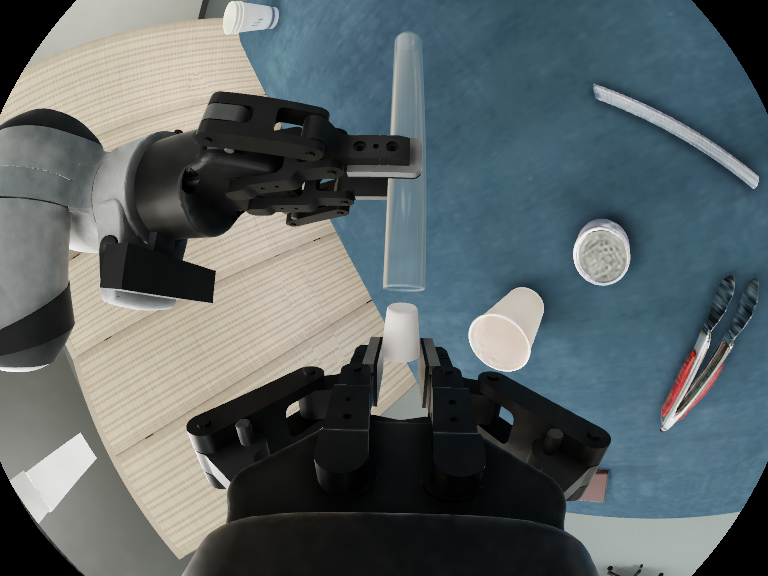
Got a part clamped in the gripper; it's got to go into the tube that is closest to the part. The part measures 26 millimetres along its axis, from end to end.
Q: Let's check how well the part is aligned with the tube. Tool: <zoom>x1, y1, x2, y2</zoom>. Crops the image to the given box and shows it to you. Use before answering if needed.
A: <zoom>330, 270, 450, 390</zoom>
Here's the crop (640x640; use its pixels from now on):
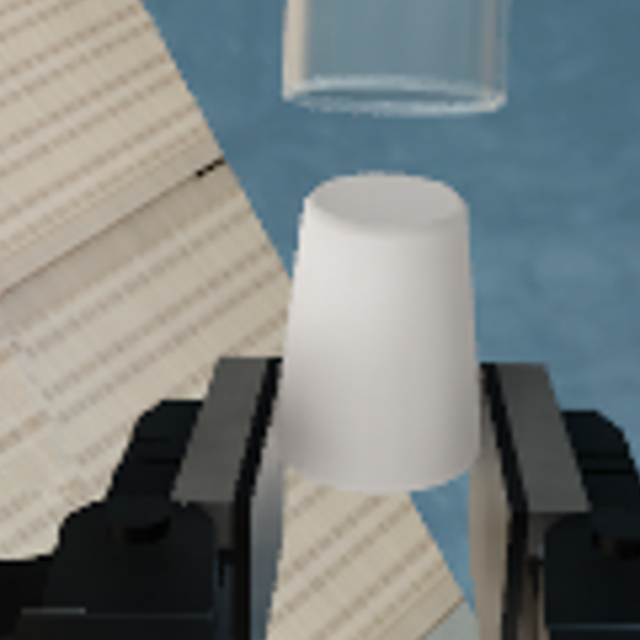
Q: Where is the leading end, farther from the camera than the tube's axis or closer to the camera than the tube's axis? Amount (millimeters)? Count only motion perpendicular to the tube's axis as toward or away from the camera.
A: Can't tell exactly from this view: probably between 1 mm closer and 16 mm farther. A closer look or another angle would help.
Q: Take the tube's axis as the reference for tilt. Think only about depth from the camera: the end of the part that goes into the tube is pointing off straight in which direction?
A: Toward the camera
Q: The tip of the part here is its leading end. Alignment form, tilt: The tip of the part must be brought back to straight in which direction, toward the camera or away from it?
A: The tip must be brought back 24° away from the camera.
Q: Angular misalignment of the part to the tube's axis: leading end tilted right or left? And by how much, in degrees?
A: 0°
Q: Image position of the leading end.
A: (386, 198)
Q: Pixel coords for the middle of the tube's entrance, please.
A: (394, 102)
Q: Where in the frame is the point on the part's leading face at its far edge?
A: (387, 171)
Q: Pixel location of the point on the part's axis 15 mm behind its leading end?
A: (380, 343)
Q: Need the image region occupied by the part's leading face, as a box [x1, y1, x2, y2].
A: [303, 171, 467, 228]
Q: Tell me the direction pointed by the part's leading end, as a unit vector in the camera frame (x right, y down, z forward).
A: [0.01, -0.96, -0.28]
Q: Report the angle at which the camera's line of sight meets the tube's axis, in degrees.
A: 83
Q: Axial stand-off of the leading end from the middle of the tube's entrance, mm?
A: 9 mm
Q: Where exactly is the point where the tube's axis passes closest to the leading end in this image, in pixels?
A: (390, 198)
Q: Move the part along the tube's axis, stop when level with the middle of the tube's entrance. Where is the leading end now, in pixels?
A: (389, 103)
